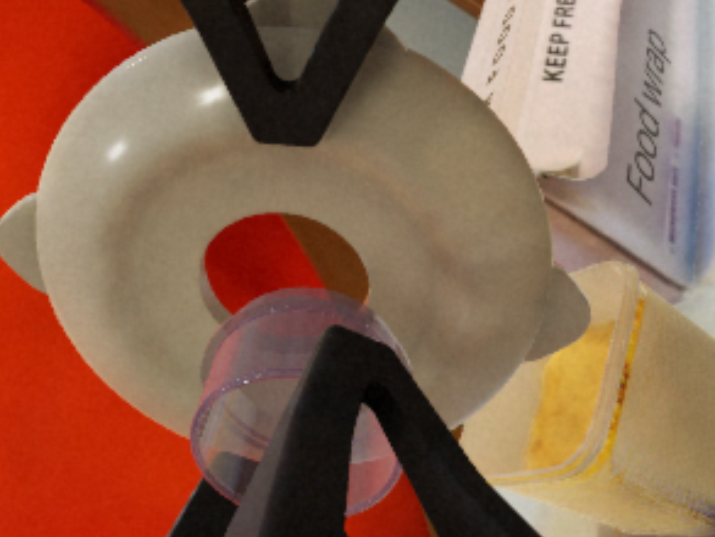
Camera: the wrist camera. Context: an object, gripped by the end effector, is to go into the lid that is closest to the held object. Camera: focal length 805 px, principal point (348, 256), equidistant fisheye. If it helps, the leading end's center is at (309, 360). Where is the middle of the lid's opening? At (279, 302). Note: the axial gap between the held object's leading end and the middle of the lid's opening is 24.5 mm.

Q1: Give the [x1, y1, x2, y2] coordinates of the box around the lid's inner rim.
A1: [107, 136, 461, 430]

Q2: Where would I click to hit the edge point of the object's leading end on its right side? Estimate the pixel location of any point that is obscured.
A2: (397, 377)

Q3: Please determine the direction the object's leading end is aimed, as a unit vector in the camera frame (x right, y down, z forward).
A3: [0.06, -0.53, 0.85]

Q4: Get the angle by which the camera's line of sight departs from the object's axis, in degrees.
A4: 40 deg

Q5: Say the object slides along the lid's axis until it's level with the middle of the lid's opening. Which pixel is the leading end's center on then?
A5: (320, 297)

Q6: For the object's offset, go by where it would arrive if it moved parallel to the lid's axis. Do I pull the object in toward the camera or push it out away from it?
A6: Push it out away from the camera, 4.2 mm.
